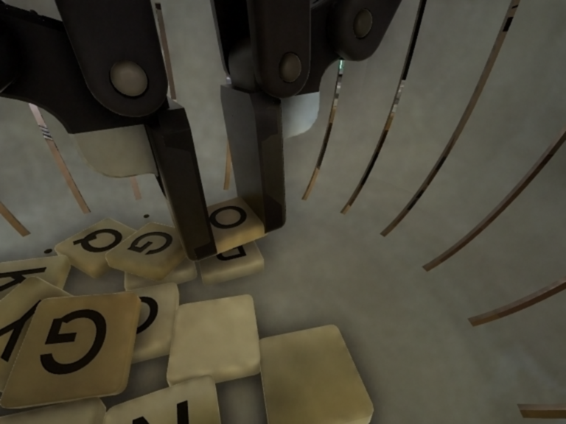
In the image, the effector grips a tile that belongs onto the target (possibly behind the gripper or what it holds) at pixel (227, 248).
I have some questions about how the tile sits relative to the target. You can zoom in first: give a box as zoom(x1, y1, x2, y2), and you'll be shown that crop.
zoom(180, 190, 310, 320)
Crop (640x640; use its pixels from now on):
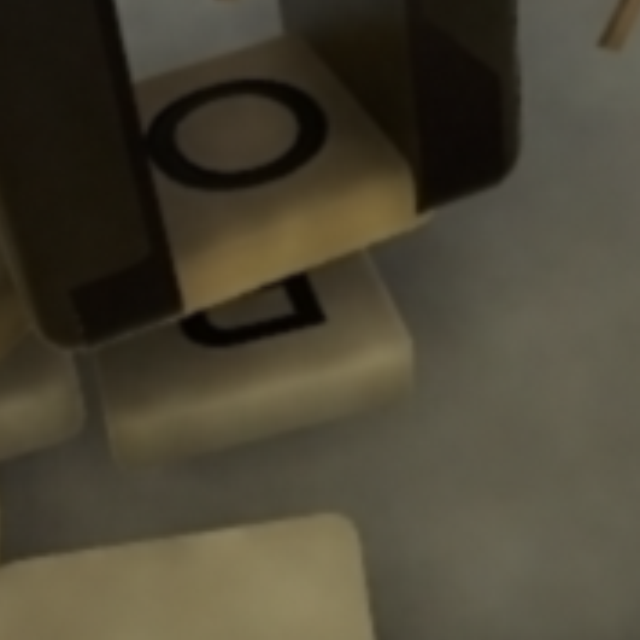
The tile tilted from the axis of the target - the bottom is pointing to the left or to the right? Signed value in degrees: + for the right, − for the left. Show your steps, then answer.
Bottom at [243, 190]
10 mm back along its center line: [219, 57]
If it were straight, that would be at [229, 51]
The difference has a component of 11.1 px to the left
At about 17.3 px/mm, that's 11.1 / 17.3 = 0.6 mm
Its rear end leans asin(0.6 / 10) = 3° that way, so its bottom points to the right
=> 3
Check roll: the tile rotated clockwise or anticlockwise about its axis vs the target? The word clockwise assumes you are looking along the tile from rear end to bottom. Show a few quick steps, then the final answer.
Across its bottom, its midline runs from [96, 242] to [378, 142]
Matched to the target, that would run from [92, 229] to [385, 153]
So it's rolled about 8° anticlockwise
=> Anticlockwise
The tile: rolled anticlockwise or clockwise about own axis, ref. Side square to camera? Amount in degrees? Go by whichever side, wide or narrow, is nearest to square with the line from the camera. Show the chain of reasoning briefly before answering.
Across its bottom, its midline runs from [96, 242] to [378, 142]
Square to the camera, that would run from [91, 219] to [389, 162]
So it's rolled about 14° anticlockwise
=> 14° anticlockwise
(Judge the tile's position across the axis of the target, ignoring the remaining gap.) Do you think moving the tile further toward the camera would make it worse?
No
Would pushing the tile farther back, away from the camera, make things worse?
Yes
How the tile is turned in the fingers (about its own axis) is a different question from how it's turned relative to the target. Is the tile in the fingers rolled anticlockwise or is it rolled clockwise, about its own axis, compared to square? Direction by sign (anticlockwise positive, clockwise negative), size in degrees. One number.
1
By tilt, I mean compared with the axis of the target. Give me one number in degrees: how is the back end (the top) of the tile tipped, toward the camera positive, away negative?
+4°
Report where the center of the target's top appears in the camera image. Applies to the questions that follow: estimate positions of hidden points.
[236, 288]
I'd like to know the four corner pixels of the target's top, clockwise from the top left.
[69, 237], [338, 183], [420, 346], [105, 424]
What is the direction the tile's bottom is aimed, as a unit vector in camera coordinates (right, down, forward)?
[0.03, 0.82, 0.58]
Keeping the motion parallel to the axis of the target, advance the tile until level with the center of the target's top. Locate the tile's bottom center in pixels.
[252, 276]
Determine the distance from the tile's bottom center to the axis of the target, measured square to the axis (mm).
1.6
